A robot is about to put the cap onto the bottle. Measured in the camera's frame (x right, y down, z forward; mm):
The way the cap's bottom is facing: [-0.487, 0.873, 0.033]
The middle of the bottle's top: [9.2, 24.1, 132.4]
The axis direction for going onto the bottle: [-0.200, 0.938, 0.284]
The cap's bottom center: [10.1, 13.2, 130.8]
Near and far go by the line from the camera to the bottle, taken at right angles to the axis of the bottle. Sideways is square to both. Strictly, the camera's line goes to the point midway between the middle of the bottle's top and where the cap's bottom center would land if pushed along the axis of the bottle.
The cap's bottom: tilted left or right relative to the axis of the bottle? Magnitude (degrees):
left, 15.4°
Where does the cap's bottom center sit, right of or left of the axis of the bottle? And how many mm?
left, 2 mm
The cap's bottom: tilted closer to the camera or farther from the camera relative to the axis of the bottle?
closer
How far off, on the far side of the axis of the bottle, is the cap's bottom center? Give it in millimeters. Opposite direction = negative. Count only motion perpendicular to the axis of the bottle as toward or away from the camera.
1
